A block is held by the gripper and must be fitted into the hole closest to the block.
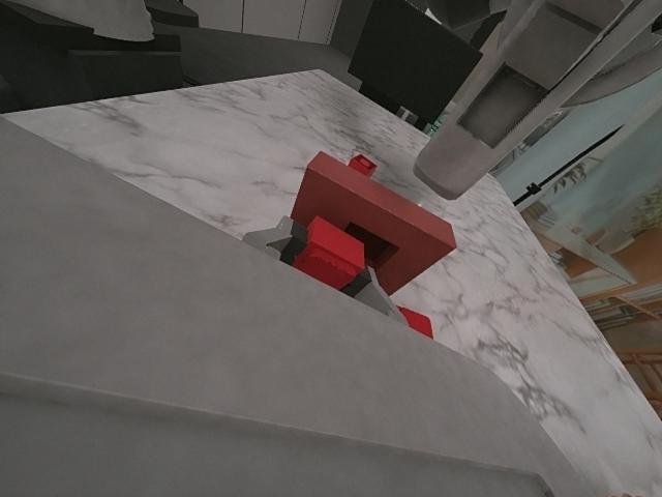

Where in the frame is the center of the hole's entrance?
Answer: (361, 251)

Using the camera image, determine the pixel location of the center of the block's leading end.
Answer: (325, 246)

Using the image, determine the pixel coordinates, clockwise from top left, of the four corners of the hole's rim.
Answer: (350, 221), (400, 248), (370, 276), (328, 254)

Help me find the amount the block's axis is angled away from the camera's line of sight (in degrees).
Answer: 45 degrees

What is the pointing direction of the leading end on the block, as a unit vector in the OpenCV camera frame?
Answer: [0.09, -0.71, 0.70]

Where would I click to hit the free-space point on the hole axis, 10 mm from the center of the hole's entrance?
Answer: (358, 263)

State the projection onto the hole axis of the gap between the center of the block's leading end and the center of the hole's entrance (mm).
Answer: 6 mm

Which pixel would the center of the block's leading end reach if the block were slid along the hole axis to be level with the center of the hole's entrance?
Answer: (328, 239)

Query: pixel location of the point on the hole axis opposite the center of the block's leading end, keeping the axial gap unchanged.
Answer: (359, 259)

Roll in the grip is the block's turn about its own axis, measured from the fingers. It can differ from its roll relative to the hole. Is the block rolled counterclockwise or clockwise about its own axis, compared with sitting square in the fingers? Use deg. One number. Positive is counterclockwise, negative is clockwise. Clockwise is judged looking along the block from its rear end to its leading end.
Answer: 2

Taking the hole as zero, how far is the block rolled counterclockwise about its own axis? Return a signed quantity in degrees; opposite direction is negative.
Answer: -11

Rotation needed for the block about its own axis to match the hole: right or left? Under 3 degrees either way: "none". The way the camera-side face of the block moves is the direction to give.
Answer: left

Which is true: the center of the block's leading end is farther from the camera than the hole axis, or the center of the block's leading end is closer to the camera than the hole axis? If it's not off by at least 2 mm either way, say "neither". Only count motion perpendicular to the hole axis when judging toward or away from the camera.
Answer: neither

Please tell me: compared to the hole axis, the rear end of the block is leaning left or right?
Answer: right

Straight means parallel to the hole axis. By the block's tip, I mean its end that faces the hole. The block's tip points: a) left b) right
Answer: a

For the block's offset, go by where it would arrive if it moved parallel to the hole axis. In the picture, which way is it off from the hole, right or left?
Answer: left
